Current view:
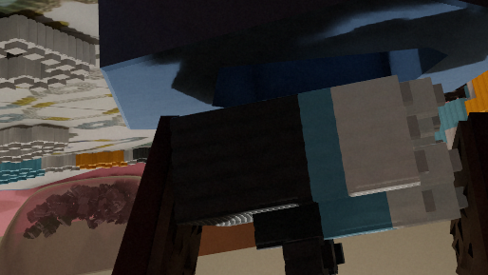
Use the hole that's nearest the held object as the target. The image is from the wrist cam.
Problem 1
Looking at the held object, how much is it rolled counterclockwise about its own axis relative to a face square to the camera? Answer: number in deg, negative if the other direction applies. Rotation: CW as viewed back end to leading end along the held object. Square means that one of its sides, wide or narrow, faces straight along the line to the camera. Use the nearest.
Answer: 7

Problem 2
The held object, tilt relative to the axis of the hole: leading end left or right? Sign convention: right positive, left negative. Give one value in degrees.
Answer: 1

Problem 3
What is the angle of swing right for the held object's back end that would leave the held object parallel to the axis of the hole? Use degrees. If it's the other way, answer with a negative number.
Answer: 1

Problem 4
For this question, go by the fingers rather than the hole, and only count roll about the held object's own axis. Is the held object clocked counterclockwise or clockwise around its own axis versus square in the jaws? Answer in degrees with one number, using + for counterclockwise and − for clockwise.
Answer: 7

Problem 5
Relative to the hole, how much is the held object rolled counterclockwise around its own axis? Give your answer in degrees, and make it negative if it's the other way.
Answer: 21

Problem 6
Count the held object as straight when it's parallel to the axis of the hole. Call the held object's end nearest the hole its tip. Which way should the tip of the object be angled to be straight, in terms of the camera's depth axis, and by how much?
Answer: Toward the camera, 2°

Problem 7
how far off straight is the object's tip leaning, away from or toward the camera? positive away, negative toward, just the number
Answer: +2°

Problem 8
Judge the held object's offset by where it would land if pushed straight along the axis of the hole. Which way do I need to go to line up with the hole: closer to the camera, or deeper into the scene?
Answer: Deeper into the scene.

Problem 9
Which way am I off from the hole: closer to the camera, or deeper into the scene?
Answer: Closer to the camera.
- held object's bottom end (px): [320, 113]
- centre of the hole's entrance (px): [323, 84]
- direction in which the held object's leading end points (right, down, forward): [-0.15, -0.91, 0.39]
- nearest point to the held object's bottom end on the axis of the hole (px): [330, 119]
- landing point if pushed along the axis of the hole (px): [314, 75]
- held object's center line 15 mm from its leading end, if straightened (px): [333, 191]
